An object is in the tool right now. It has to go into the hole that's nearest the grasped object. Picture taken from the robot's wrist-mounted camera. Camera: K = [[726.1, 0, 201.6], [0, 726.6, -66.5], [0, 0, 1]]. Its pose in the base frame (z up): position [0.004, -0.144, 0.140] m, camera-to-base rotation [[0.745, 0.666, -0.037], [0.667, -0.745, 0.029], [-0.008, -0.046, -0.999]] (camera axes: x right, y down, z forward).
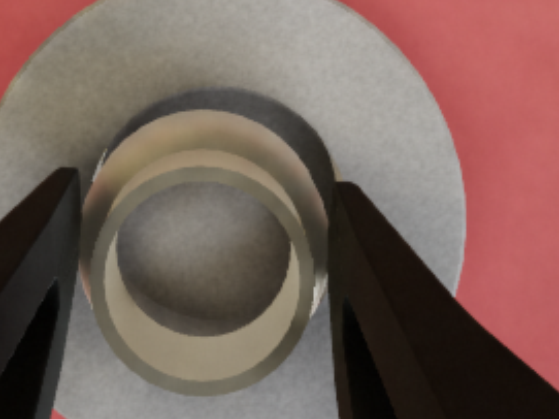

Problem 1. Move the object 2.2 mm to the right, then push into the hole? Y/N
Yes. It's already straight, so go ahead.
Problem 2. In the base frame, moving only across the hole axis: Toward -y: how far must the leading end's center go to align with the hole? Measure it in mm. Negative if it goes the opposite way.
-1.9
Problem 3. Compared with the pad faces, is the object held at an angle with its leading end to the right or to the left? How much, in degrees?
Left, 1°
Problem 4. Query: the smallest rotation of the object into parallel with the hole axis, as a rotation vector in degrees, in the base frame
[0, 1, 0]
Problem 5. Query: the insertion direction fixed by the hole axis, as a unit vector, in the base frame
[0.00, 0.00, -1.00]
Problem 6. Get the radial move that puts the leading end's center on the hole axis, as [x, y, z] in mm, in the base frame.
[1.3, 1.9, 0.0]
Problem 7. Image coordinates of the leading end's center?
[203, 231]
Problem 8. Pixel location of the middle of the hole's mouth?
[217, 217]
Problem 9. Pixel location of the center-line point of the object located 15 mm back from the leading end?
[202, 271]
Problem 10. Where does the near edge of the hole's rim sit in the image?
[216, 85]
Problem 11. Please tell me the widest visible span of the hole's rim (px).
267 px
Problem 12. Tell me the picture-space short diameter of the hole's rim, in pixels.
260 px
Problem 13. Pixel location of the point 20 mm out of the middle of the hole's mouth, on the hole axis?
[219, 268]
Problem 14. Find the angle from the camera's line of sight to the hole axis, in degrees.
19°
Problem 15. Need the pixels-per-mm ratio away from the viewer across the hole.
6.2
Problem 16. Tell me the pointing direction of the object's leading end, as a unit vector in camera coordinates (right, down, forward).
[0.02, 0.05, 1.00]
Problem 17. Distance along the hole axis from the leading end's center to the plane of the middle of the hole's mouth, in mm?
4.7 mm
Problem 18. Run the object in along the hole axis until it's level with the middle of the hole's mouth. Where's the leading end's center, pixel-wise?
[204, 221]
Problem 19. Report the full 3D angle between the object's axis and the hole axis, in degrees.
1°
